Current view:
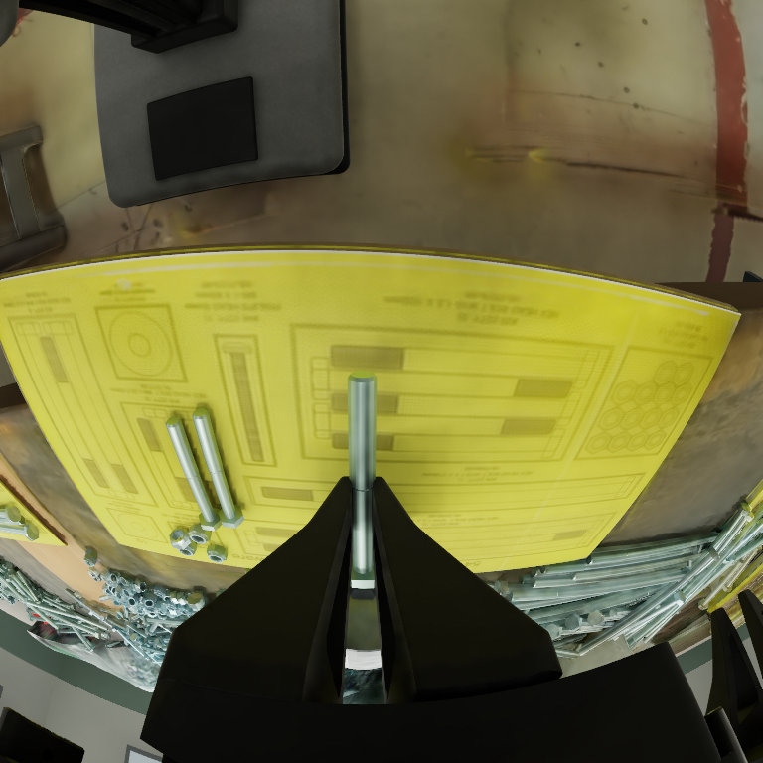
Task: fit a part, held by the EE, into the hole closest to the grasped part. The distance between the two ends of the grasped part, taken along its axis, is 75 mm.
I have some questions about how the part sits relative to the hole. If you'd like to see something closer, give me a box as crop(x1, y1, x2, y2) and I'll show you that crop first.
crop(210, 390, 470, 650)
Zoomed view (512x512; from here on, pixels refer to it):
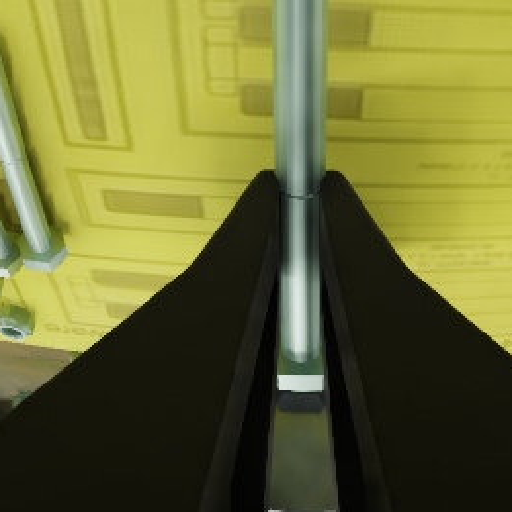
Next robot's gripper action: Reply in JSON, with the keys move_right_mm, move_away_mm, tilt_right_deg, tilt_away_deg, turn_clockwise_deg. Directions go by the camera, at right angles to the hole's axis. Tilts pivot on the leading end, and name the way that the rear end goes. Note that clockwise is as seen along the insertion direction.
{"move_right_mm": 0.0, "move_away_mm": 5.4, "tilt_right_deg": 2, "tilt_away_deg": -16, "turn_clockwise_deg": 0}
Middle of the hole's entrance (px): [301, 382]
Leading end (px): [301, 366]
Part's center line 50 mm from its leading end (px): [300, 136]
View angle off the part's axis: 41°
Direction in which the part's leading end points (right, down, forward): [-0.02, 0.94, 0.33]
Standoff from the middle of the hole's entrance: 20.0 mm
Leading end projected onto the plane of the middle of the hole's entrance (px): [300, 405]
